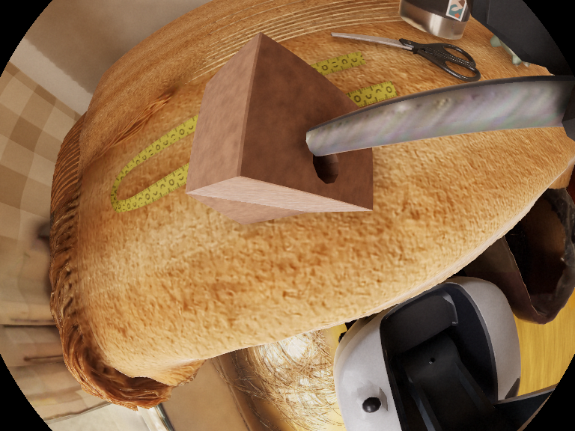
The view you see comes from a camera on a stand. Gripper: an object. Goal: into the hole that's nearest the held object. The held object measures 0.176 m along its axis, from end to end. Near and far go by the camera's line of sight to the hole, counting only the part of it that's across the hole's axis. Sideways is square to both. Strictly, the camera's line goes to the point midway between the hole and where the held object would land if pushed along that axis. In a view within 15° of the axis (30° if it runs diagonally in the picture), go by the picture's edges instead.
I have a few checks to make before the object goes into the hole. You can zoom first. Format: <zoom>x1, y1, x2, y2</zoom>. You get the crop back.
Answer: <zoom>250, 70, 470, 290</zoom>
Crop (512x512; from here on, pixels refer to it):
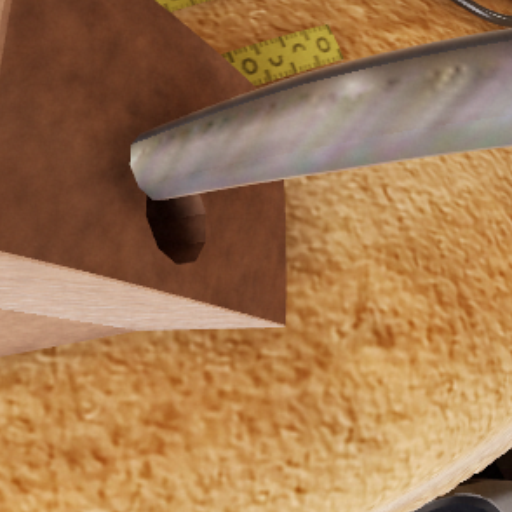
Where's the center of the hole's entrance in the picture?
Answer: (178, 214)
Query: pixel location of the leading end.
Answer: (153, 166)
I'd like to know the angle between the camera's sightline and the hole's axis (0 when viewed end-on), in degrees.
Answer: 56
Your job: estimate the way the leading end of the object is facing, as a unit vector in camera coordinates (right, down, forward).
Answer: [-0.69, 0.02, 0.72]
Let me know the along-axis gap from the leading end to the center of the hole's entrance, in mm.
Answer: 4
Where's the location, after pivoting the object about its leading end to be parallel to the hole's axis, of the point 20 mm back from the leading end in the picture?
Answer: (283, 133)
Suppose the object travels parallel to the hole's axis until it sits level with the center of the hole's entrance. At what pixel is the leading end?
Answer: (130, 173)
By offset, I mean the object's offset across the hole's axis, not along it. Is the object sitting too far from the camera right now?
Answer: No
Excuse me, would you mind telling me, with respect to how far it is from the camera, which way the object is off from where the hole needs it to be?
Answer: Too near the camera
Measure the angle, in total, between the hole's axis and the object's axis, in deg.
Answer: 1
